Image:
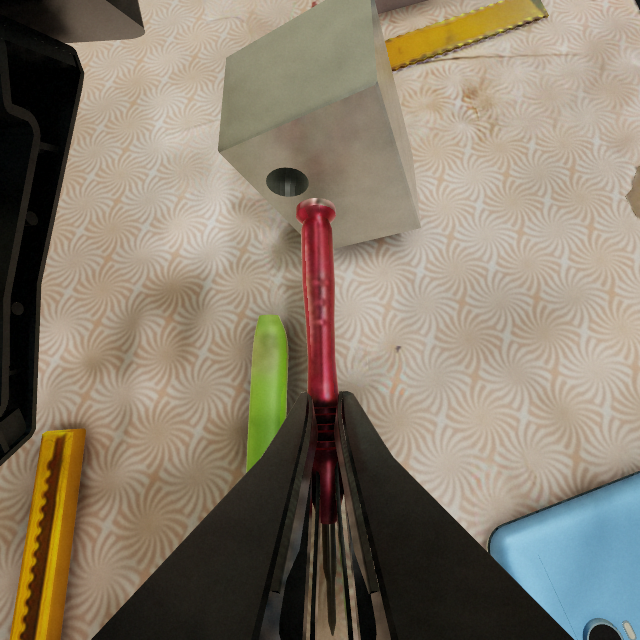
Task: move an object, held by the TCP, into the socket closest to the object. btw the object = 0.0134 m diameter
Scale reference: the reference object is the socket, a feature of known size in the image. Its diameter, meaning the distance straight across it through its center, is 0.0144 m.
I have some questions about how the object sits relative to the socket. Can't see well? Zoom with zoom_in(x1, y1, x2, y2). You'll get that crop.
zoom_in(200, 120, 440, 360)
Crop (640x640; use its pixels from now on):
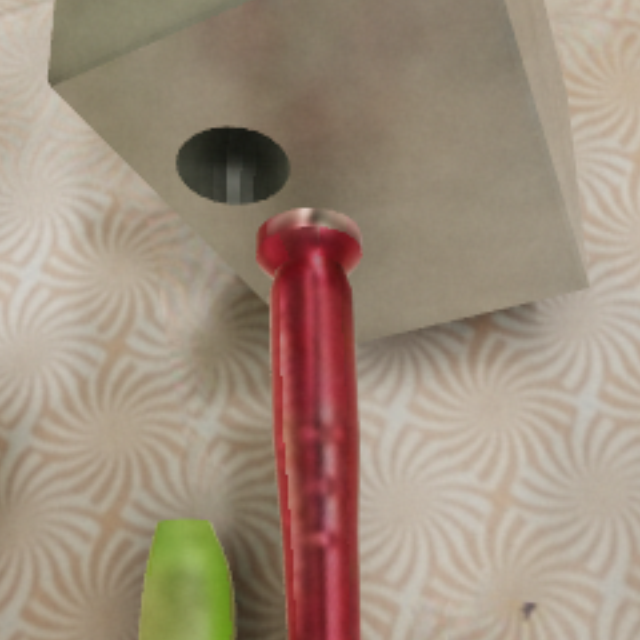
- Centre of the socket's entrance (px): (233, 168)
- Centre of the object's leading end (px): (308, 232)
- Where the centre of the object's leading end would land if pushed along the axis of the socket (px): (307, 178)
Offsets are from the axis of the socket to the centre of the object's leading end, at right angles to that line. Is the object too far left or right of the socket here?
right
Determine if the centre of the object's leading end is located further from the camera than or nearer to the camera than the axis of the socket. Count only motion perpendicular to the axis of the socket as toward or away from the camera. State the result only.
Further
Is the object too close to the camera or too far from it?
Too far
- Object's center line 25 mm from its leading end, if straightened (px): (310, 412)
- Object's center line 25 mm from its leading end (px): (315, 416)
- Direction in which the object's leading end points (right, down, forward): [-0.04, -0.97, 0.23]
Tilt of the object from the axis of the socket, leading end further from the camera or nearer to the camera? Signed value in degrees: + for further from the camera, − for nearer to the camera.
-3
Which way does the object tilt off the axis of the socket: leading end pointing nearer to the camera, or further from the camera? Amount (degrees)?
3° nearer
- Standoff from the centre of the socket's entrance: 8.1 mm
